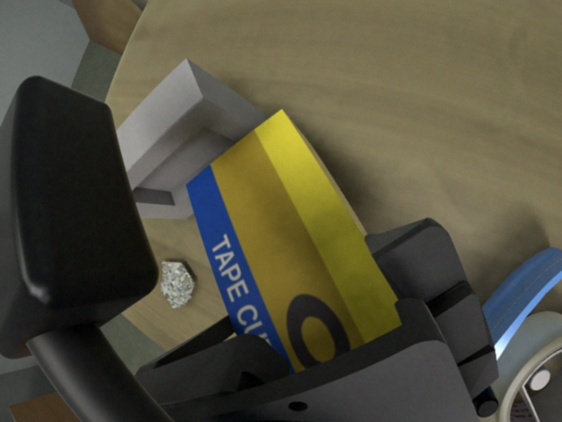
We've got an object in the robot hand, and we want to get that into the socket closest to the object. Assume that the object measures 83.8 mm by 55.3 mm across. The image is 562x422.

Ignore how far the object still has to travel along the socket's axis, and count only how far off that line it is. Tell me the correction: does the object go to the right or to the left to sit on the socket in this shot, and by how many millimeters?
To the left, 46.7 millimeters
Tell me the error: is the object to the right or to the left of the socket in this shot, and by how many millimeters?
To the right, 46.7 millimeters
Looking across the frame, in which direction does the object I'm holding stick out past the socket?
To the right.
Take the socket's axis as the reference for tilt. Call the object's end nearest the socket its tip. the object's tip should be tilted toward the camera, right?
yes
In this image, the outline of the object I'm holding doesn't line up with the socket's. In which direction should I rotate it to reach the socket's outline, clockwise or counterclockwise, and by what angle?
Counterclockwise, 3.1°.
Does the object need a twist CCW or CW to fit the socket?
It needs a 3.1° twist CCW.
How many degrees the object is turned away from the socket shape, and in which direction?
3.1° clockwise
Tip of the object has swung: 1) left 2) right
2
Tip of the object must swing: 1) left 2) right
1
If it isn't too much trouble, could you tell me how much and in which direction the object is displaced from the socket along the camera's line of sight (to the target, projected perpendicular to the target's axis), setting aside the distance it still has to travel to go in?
8.2 mm away from the camera
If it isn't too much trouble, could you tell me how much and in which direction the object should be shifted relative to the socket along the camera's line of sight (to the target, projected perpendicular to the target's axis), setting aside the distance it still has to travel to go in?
8.2 mm toward the camera
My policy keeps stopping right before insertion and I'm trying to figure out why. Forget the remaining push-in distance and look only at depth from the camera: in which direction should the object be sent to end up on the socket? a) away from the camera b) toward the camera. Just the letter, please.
b
